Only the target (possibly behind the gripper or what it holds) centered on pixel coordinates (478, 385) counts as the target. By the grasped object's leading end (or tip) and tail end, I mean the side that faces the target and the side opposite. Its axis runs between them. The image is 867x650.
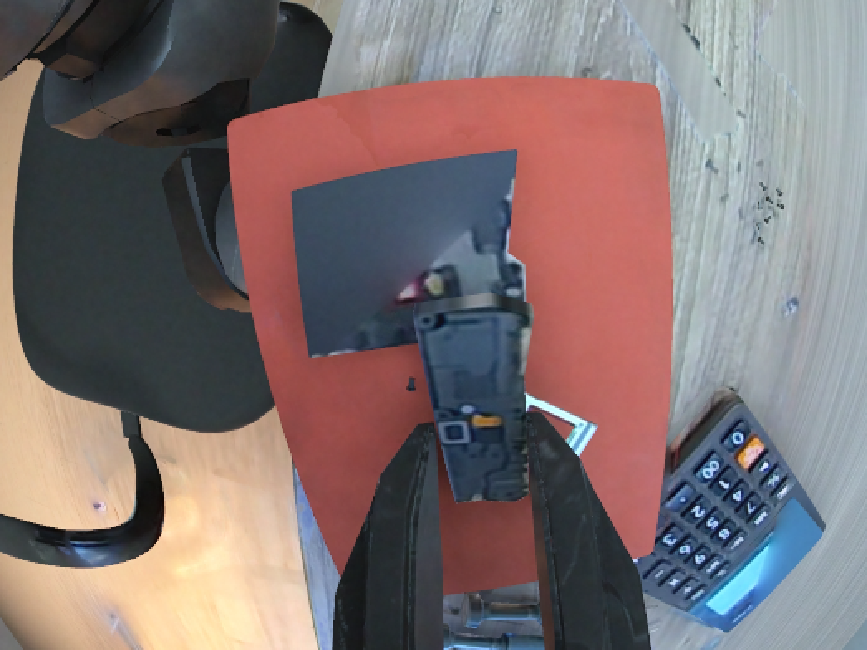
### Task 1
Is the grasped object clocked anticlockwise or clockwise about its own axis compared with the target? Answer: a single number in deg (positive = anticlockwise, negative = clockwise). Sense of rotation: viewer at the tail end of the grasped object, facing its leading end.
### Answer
-1.0
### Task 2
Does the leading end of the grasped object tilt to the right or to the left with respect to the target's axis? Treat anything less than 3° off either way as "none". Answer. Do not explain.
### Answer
right
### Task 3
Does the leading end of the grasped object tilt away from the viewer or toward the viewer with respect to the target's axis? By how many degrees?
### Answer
22.6° toward
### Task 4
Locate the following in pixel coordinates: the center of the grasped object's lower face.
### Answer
[484, 419]
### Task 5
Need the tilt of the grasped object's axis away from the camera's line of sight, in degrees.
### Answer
49.9
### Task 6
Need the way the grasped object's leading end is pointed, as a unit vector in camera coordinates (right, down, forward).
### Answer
[-0.06, -0.67, 0.74]
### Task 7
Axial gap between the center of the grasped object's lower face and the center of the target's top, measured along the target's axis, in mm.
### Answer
19 mm
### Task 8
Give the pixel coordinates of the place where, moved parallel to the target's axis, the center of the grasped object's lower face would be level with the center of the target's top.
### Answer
[476, 388]
